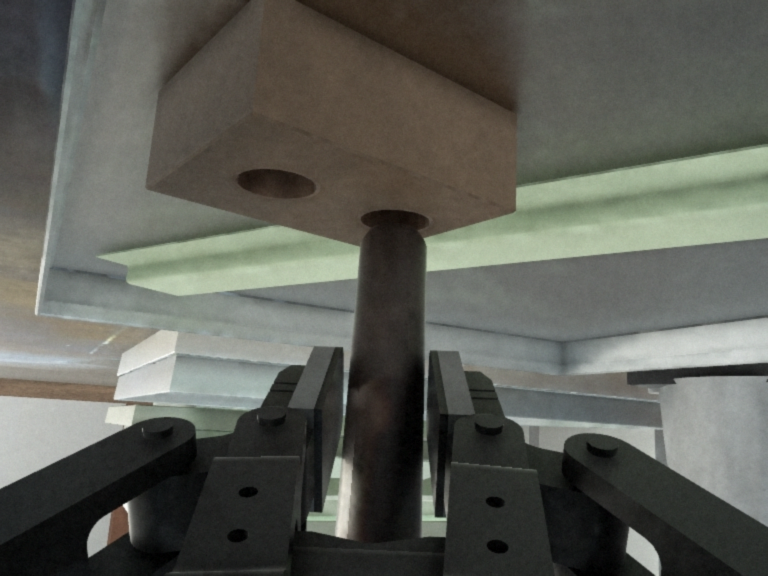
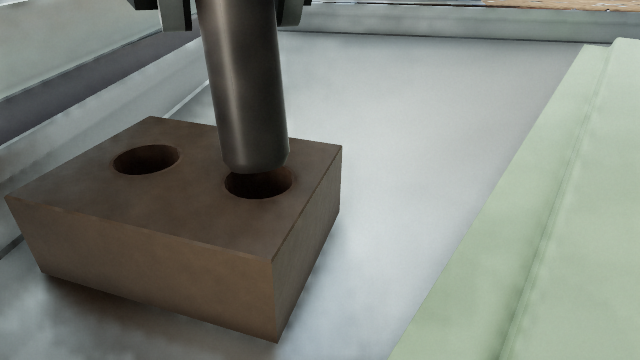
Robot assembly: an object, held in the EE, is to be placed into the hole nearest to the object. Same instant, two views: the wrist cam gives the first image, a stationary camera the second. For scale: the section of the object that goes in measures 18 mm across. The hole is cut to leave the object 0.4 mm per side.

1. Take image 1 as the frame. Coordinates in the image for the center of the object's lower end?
x=393, y=237

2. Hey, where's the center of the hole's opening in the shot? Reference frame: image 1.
x=395, y=221

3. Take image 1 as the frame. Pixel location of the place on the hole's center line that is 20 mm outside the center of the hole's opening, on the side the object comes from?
x=391, y=293

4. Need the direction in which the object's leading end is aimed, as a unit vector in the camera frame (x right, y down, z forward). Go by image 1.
[0.05, -0.89, 0.46]

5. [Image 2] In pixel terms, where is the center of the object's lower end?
x=257, y=165

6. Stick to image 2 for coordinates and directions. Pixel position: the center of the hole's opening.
x=259, y=179

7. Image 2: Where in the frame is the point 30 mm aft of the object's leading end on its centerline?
x=241, y=48

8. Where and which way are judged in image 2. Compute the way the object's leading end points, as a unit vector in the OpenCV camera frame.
[0.08, 0.95, 0.31]

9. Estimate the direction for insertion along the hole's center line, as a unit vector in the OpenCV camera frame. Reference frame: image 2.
[-0.01, 0.85, 0.53]

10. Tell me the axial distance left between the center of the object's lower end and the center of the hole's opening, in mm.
4.6 mm

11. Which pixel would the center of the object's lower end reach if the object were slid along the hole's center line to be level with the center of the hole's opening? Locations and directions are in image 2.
x=259, y=179

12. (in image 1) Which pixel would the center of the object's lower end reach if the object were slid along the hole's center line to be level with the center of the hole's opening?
x=394, y=221

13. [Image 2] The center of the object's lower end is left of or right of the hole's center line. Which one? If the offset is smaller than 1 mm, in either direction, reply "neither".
neither

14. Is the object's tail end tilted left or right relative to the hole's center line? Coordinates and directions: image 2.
left

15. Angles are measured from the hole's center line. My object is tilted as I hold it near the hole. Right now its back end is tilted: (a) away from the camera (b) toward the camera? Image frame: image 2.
a

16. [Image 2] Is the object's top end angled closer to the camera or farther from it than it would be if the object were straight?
It's angled farther from the camera.

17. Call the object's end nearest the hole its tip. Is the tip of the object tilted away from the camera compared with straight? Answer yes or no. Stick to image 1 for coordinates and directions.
yes

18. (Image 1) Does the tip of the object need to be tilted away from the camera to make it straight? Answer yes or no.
no
